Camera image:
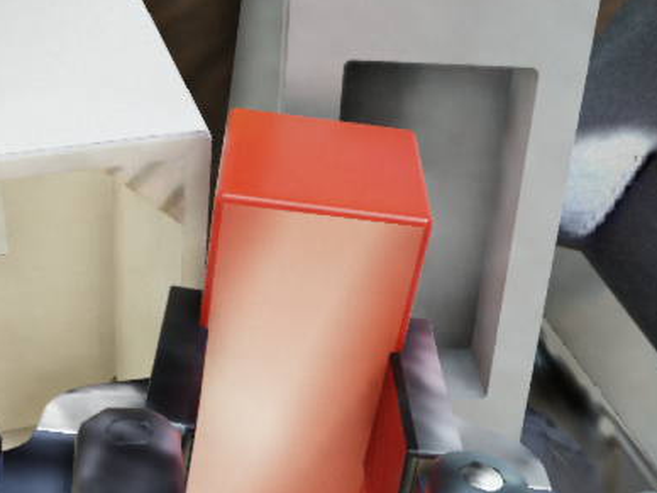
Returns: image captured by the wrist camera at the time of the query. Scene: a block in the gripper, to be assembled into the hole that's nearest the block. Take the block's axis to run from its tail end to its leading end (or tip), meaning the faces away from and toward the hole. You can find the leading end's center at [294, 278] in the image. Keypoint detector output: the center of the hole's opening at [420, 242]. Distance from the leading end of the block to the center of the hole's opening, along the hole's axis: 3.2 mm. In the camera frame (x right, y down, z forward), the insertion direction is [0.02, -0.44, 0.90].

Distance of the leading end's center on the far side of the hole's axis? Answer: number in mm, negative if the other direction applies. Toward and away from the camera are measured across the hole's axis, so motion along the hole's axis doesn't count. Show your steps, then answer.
Leading end at [294, 278], hole at [420, 242]
Gap along the axis ≈ 3.2 mm
Pushed straight in, it lands at [294, 270]
Its miss has a component of 9.8 px to the far side
Scale that way ≈ 5.31 px/mm
Offset = 9.8 / 5.31 = 1.8 mm
Answer: 1.8

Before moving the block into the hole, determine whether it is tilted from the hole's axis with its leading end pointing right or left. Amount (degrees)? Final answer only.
1° right

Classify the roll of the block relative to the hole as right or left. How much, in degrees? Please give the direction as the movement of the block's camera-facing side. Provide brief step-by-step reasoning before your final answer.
Across its leading end, its midline runs from [208, 268] to [379, 289]
Matched to the hole, that would run from [208, 274] to [380, 283]
So it's rolled about 5° right
Answer: 5° right

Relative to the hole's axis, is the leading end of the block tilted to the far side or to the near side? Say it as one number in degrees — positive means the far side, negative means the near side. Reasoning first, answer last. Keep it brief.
If it were straight, the block would be seen about 26° from end-on
It's seen about 32° from end-on
Its tail end leans 32 - 26 = 6° to the far side, so its leading end points to the near side
Answer: -6

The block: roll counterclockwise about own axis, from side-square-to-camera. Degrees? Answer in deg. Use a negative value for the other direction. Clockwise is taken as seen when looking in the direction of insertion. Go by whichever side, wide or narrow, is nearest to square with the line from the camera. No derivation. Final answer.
-9

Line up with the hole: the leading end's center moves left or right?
Right
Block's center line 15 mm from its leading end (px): [294, 329]
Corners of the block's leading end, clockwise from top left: [229, 103], [416, 128], [348, 425], [191, 406]
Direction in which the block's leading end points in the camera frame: [0.02, -0.53, 0.85]
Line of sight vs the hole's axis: 25°
